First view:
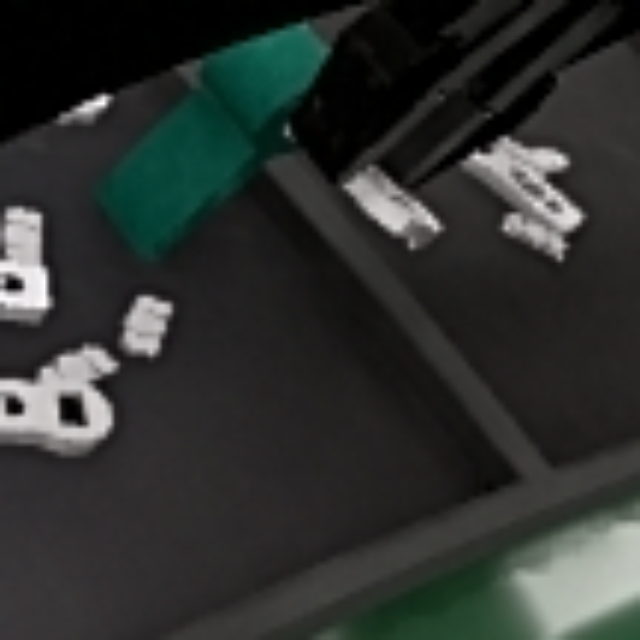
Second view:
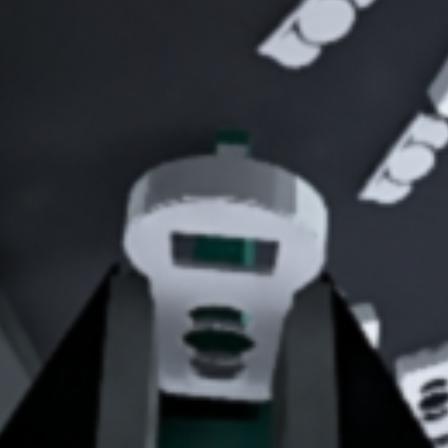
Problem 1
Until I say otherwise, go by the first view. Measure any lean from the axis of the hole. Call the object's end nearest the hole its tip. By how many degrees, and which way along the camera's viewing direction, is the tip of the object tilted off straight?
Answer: 8.3° away from the camera
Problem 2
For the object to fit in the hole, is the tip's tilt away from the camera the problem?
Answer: Yes
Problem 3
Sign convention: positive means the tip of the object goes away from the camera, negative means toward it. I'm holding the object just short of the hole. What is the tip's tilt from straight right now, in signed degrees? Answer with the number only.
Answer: 8.3
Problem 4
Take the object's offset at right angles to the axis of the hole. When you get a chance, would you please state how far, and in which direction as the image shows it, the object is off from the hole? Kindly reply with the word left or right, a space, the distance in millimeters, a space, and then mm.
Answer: left 2.5 mm
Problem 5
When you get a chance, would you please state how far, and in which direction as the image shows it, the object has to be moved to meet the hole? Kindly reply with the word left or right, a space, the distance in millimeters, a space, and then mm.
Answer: right 2.5 mm
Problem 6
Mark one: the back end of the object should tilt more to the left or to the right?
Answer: left
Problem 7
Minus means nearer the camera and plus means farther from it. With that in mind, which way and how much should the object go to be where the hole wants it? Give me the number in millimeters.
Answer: +1.9 mm
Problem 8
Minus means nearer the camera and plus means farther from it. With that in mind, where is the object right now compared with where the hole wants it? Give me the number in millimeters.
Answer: -1.9 mm
